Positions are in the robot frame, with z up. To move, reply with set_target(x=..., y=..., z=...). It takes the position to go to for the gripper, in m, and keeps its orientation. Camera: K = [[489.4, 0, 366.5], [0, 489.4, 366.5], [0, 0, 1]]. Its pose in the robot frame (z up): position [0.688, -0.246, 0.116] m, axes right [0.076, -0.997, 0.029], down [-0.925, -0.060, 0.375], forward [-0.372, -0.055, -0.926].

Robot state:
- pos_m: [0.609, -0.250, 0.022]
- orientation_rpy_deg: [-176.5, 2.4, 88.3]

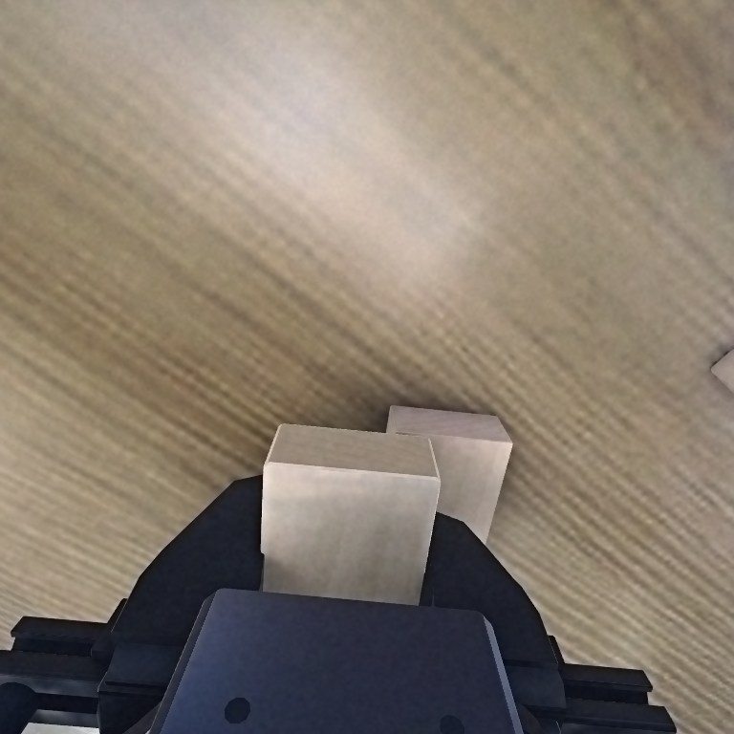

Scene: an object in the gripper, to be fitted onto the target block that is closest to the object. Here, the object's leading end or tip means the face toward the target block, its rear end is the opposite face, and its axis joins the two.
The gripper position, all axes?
[0.609, -0.250, 0.022]
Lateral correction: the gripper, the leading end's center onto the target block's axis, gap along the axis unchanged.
set_target(x=0.597, y=-0.274, z=0.022)
